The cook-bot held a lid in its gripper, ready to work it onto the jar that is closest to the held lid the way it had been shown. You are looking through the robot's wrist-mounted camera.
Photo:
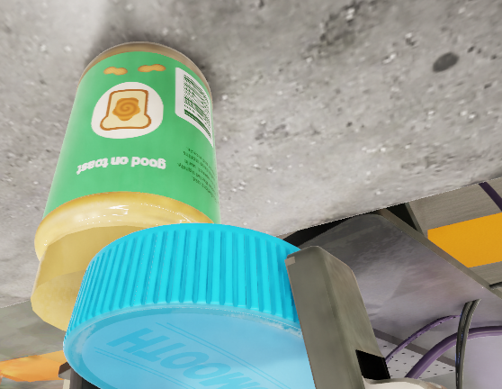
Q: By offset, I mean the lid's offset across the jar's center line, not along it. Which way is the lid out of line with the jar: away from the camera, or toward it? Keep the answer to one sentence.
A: It is out of line toward the camera.

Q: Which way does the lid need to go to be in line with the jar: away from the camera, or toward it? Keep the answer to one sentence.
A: It needs to go away from the camera.

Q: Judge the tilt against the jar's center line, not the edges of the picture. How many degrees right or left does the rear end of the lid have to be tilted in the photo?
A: 5.6° right.

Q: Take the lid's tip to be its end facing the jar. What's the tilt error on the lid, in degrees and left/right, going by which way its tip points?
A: 5.6° right

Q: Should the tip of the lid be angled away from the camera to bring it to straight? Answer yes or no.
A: no

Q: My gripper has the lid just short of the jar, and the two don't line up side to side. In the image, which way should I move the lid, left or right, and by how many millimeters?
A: Left, 25 mm

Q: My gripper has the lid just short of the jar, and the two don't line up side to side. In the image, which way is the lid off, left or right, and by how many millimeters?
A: Right, 25 mm

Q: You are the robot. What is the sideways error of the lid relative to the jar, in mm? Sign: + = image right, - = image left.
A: +25 mm
